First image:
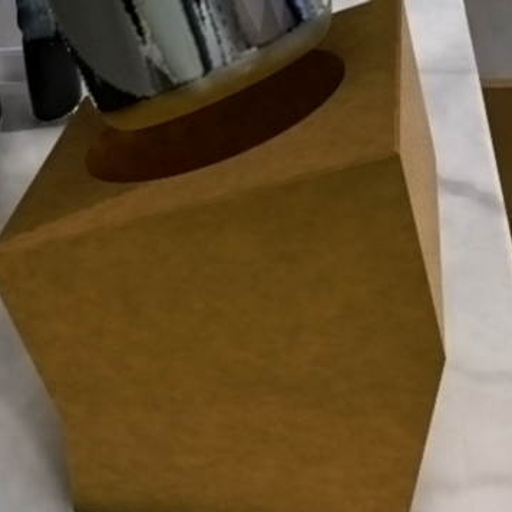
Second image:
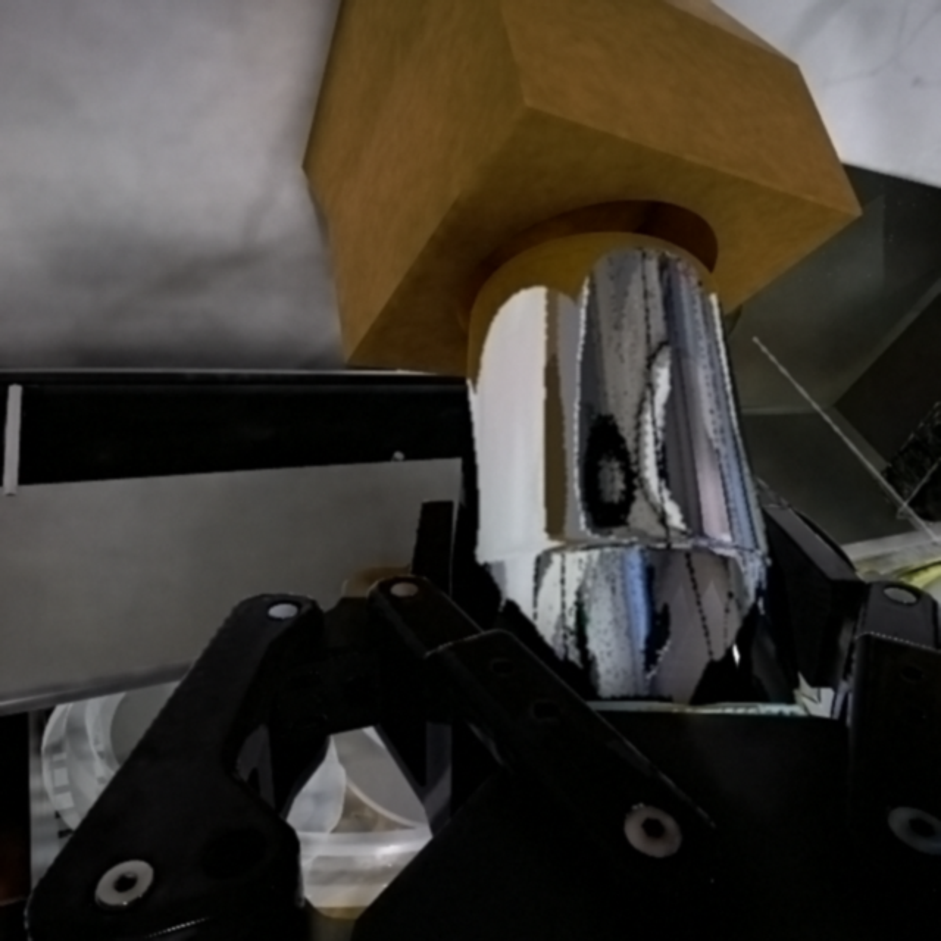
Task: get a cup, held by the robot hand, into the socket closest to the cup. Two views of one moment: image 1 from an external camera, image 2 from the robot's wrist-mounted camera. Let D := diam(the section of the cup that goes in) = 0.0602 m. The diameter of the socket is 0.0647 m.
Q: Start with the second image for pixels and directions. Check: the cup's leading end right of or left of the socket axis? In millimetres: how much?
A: right, 1 mm
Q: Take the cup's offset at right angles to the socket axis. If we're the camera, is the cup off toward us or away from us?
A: toward us
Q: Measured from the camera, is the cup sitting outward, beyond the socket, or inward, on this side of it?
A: Inward
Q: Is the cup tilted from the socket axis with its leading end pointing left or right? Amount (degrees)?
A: right, 9.6°
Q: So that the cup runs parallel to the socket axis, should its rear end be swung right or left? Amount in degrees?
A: right, 9.6°
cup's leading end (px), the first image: x=218, y=83
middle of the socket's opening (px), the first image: x=208, y=113
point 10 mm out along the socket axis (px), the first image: x=195, y=74
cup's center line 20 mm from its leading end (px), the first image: x=188, y=1
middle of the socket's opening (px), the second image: x=585, y=292
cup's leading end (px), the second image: x=590, y=299
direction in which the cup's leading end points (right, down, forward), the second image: [0.01, -0.94, 0.35]
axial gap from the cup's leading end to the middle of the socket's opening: 5 mm
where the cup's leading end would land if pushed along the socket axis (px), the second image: x=586, y=281
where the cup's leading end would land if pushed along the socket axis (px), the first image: x=225, y=103
